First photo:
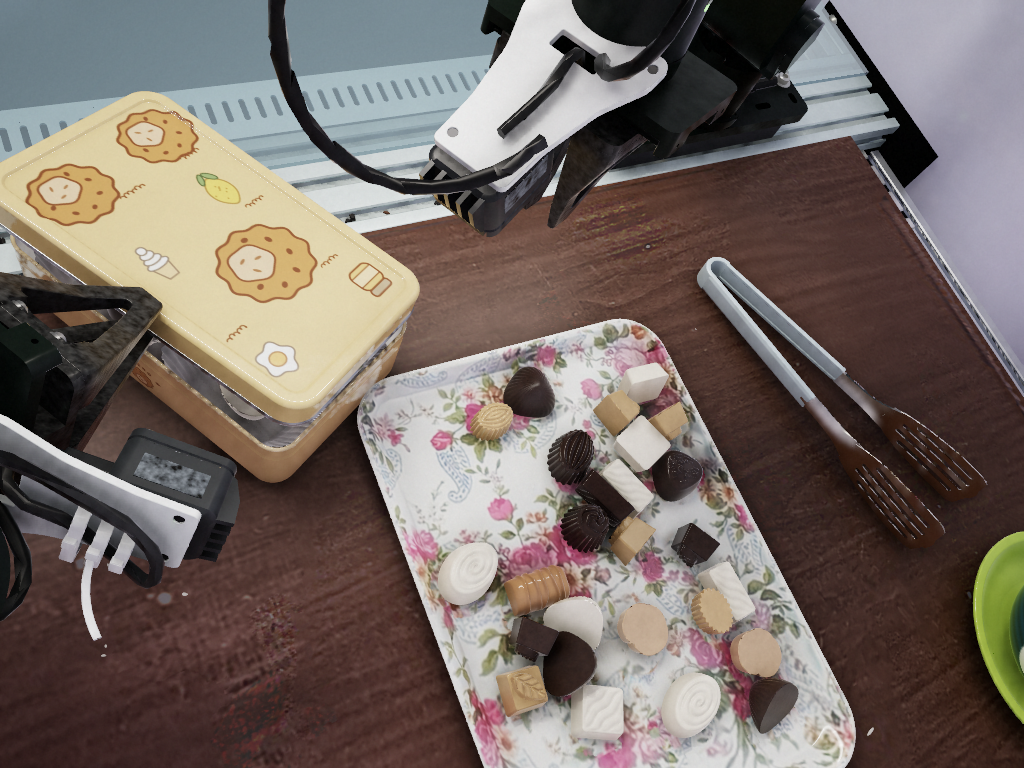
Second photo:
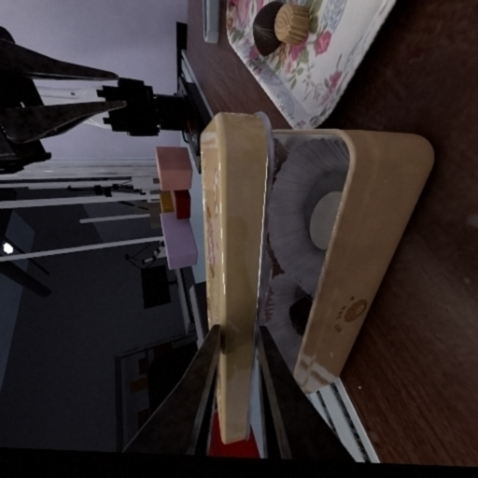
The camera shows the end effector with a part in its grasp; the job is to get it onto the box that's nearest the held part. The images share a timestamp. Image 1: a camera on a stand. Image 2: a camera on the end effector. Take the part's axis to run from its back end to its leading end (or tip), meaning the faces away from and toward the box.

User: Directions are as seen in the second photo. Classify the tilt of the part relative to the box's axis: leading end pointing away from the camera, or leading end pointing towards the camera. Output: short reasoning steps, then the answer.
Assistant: If it were straight, the part would be seen about 72° from end-on
It's seen about 80° from end-on
Its back end leans 80 - 72 = 8° away from the camera, so its leading end points towards the camera
Answer: towards

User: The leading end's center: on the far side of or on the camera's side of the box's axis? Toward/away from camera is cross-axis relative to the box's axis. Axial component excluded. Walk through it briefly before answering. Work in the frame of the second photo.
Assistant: The second photo: leading end at [233, 276], box at [259, 268]
The first photo: leading end at [215, 256], box at [217, 280]
Let g be the gap along the axis, d the offset away from the second photo's camera, and s the offset downward in the second photo
s ≈ 1.1 mm
In the second photo it looks 19.9 mm out along the axis: 0.91 g + 0.42 d = 19.9
In the first photo it looks 12.3 mm out along the axis: 0.53 g + 0.84 d + 0.08 s = 12.3
Solving: g = 21.4 mm, d = 1.0 mm
Answer: far side

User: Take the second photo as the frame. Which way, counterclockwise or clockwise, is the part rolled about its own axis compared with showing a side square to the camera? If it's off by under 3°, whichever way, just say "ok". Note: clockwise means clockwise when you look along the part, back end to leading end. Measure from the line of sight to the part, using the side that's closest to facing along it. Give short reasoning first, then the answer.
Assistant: Across its leading end, its midline runs from [231, 365] to [236, 125]
Square to the camera, that would run from [247, 427] to [221, 155]
So it's rolled about 34° clockwise
Answer: clockwise

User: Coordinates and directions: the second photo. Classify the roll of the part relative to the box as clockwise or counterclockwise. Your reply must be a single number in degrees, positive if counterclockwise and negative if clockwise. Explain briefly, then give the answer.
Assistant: Across its leading end, its midline runs from [231, 365] to [236, 125]
Matched to the box, that would run from [230, 358] to [238, 124]
So it's rolled about 4° counterclockwise
Answer: 4

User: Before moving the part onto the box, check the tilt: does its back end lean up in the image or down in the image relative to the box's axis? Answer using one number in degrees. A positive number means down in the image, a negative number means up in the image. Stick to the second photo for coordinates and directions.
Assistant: -6

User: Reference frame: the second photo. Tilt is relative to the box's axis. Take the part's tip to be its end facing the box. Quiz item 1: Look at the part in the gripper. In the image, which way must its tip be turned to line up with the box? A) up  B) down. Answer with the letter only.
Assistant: A

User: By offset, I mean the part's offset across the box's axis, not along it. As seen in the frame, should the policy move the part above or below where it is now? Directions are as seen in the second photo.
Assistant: Above

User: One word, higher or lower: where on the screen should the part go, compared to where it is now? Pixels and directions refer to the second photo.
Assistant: higher
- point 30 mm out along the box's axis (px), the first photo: [216, 249]
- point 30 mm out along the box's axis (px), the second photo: [222, 276]
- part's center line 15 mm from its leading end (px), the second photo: [212, 278]
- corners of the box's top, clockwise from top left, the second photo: [235, 129], [365, 127], [284, 415], [230, 307]
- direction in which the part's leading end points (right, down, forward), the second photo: [0.98, -0.06, 0.21]
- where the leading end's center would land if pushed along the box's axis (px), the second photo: [259, 270]
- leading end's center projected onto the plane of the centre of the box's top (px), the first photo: [215, 278]

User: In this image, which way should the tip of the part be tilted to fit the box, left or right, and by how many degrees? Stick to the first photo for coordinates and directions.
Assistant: Right, 7 degrees

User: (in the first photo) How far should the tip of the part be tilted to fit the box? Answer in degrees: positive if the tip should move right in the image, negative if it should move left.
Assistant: +7°
